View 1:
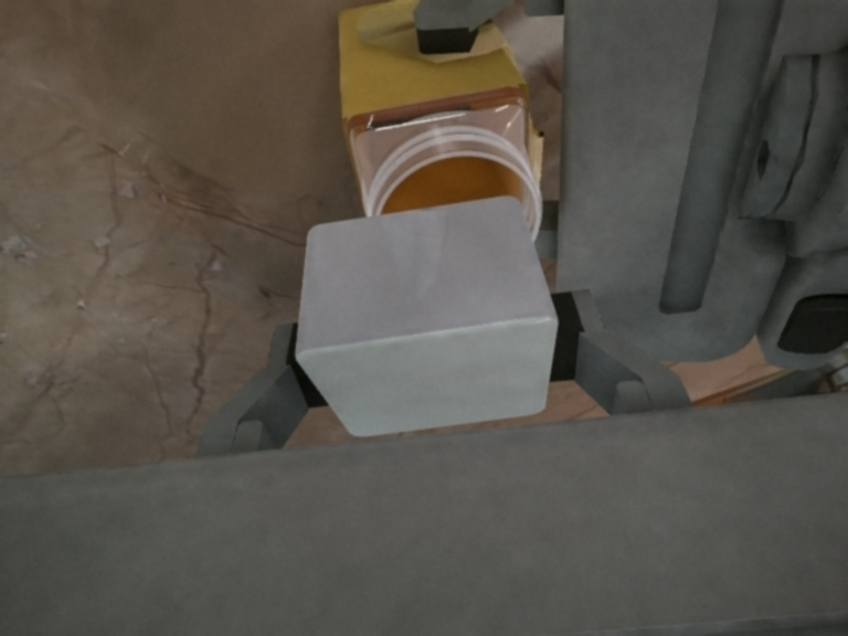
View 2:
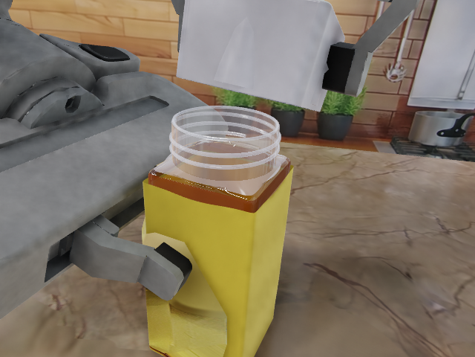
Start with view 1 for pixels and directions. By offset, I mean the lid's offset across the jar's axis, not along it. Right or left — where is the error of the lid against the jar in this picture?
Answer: Left
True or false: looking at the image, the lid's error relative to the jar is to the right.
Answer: False
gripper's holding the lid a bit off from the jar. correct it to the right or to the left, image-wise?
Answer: to the right
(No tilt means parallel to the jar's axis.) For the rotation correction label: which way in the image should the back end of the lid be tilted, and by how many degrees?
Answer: Right, 5°
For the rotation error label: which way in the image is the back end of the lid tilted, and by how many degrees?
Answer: Left, 5°
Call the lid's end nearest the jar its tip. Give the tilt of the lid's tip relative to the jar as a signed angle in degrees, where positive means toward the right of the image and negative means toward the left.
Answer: +5°
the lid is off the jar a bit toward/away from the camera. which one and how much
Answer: away, 1.8 mm
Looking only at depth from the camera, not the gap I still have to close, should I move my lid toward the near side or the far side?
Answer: Toward the near side.
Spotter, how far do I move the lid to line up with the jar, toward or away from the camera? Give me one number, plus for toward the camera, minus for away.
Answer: +1.8 mm
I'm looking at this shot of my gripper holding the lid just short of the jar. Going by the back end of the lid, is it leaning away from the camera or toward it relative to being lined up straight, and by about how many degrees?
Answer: Away from the camera, 16°
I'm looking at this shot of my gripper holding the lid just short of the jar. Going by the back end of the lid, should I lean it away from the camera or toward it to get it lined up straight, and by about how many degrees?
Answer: Toward the camera, 16°
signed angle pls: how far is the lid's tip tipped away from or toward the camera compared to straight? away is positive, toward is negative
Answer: -16°
